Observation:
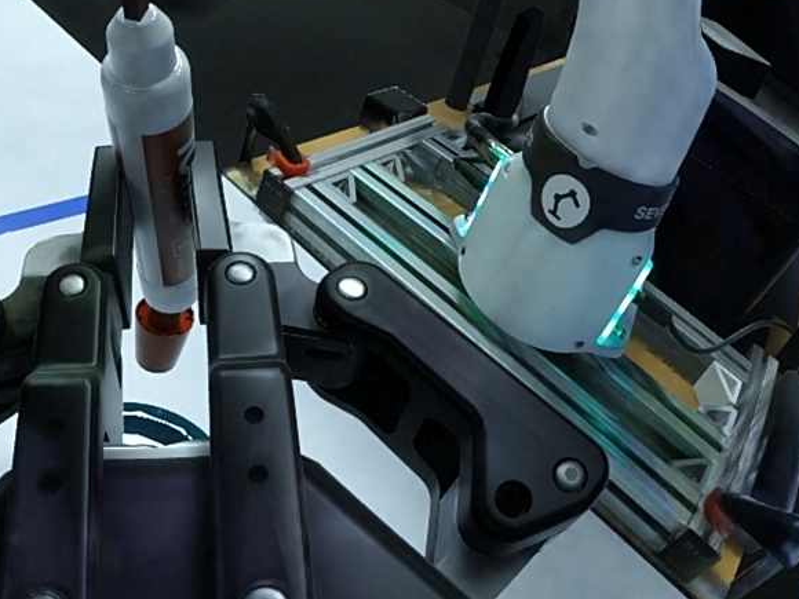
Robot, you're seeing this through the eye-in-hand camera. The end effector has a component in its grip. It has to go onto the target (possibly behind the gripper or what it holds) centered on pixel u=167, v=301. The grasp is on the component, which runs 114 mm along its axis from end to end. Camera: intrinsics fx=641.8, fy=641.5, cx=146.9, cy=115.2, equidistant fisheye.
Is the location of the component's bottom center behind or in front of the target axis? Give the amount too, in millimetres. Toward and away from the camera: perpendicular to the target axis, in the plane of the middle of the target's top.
0 mm

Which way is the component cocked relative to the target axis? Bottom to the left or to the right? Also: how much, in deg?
Right, 8°

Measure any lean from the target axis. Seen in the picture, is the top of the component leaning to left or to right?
left

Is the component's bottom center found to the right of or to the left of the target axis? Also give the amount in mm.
0 mm

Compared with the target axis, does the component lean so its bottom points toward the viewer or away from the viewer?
Away

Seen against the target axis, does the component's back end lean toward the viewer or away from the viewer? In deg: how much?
Toward, 20°
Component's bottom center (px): [171, 286]
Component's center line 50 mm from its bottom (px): [159, 191]
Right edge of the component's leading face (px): [201, 290]
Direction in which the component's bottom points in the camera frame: [0.09, 0.67, 0.74]
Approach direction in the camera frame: [-0.12, 0.86, 0.50]
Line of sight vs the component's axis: 27°
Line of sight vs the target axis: 44°
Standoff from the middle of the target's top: 7 mm
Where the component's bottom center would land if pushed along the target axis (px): [168, 301]
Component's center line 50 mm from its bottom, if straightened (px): [198, 148]
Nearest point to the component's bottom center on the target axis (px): [170, 287]
